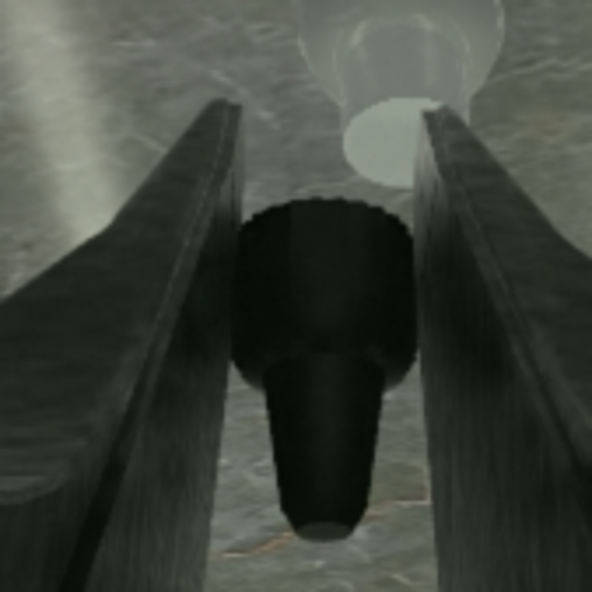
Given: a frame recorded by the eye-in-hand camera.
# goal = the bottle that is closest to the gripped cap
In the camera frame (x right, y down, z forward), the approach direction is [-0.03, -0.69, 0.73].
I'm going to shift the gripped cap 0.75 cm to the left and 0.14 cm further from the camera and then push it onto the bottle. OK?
Not yet. That move goes the wrong way. Tilt the gripped cap's rear end 12.9° nearer to the camera, pivoting on its leading end. Shift the gripped cap 0.75 cm to the right and 0.14 cm further from the camera. Then guide it straight on.

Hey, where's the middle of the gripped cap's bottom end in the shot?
(324, 241)

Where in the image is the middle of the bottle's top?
(406, 143)

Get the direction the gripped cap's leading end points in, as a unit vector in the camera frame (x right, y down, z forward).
[-0.03, -0.83, 0.56]

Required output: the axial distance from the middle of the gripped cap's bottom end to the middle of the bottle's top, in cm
1.30 cm

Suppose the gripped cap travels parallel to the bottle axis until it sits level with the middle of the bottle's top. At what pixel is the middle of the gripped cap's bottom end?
(324, 134)
